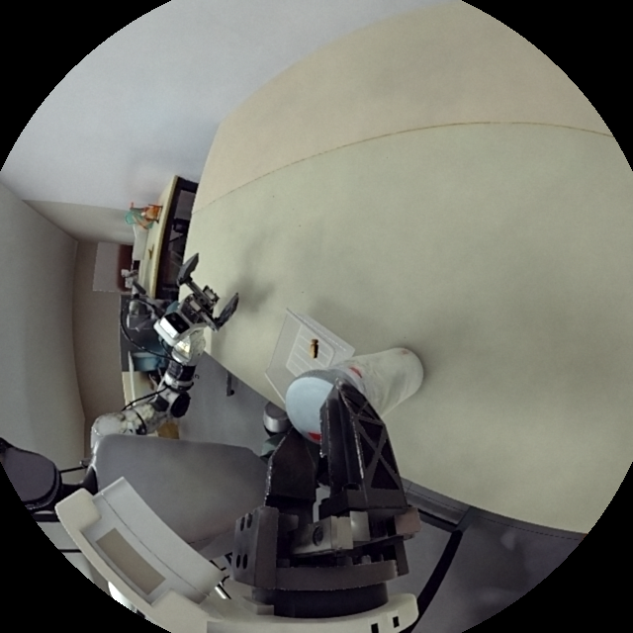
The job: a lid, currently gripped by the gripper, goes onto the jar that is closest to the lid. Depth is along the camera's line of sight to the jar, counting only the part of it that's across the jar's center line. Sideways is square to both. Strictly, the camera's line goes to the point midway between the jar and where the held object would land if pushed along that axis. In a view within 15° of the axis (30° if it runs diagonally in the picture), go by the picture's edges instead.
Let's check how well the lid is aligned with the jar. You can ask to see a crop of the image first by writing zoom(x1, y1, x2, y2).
zoom(260, 320, 400, 460)
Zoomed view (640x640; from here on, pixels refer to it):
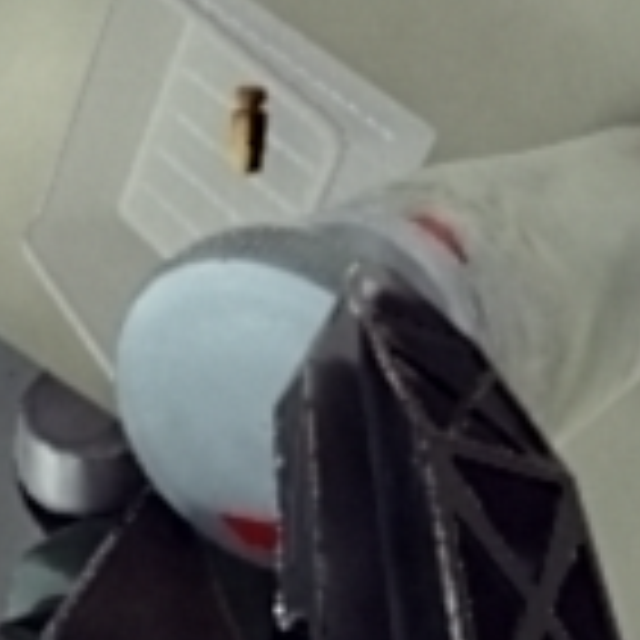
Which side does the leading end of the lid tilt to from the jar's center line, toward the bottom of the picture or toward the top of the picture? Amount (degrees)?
Up, 14.7 degrees
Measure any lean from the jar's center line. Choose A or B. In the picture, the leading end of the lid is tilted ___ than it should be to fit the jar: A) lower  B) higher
B
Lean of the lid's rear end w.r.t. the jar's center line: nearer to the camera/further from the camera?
Nearer
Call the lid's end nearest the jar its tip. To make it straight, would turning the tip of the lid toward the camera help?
Yes
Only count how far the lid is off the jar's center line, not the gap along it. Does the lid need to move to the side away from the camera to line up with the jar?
No
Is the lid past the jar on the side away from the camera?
Yes
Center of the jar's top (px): [339, 371]
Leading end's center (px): [298, 395]
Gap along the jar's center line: 7.5 mm
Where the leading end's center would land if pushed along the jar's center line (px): [332, 382]
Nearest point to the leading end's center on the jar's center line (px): [305, 384]
